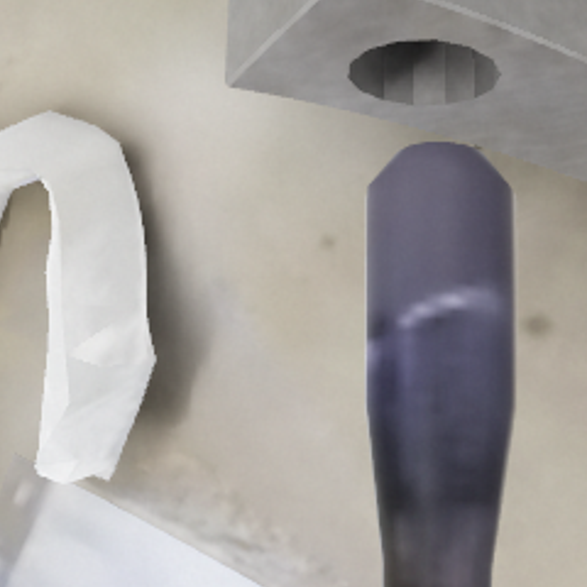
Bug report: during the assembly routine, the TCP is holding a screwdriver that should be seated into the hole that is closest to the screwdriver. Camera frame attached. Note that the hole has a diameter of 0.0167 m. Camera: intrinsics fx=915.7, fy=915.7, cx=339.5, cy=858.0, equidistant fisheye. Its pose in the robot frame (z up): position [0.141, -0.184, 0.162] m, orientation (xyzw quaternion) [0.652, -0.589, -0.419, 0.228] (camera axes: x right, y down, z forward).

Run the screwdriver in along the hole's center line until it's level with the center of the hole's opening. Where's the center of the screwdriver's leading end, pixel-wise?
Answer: (439, 74)

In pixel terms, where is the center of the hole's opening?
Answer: (423, 74)

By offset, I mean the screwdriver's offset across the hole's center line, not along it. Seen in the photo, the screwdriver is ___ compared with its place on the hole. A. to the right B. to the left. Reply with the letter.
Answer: A

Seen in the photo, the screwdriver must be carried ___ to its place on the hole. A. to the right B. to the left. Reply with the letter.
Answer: B

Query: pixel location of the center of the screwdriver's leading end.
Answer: (440, 157)

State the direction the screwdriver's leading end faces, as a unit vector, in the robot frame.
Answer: [0.84, 0.11, -0.53]

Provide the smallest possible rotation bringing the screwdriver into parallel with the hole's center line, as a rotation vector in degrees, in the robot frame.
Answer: [0, 2, 1]

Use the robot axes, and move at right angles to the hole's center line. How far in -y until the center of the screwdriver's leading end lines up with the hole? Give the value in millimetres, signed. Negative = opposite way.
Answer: -2

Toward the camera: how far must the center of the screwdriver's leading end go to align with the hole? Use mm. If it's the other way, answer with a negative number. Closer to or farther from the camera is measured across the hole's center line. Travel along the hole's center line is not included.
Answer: 0

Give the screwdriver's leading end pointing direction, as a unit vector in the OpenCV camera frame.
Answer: [0.01, -0.93, -0.37]

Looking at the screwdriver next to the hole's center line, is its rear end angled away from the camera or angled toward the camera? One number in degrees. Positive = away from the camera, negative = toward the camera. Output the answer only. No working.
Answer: 1.8

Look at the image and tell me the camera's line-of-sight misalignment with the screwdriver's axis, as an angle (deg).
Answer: 67.9°

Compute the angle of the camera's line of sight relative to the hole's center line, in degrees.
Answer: 61.0°

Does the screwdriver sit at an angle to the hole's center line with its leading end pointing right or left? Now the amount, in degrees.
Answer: Right, 0.2°

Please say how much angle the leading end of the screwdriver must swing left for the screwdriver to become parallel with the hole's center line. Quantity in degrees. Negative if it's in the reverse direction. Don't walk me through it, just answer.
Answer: 0.2

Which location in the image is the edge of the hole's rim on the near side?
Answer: (422, 39)
